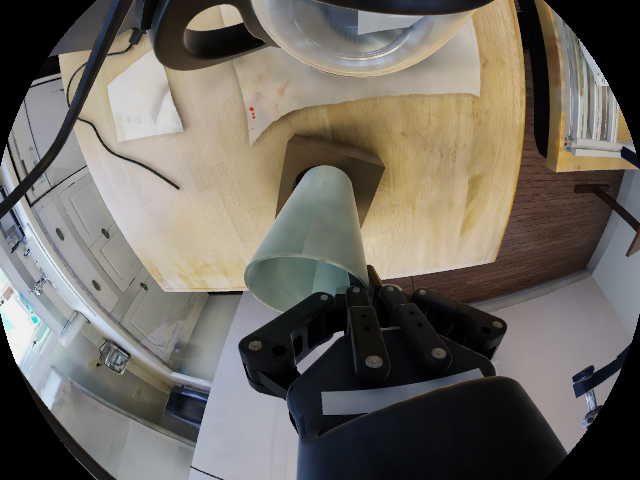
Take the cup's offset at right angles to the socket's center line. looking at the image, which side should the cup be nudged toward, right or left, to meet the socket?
left
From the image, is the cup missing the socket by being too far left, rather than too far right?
No
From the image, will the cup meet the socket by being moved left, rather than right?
Yes
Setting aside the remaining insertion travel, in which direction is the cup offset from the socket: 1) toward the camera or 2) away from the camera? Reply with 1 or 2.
1
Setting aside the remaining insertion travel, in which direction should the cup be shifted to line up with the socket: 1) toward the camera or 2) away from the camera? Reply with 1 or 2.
2
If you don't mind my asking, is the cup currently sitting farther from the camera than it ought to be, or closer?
closer
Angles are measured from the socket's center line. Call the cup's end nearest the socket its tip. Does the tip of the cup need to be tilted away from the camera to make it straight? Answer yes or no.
yes
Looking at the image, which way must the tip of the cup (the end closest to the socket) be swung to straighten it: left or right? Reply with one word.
left
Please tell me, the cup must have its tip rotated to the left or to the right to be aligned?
To the left.
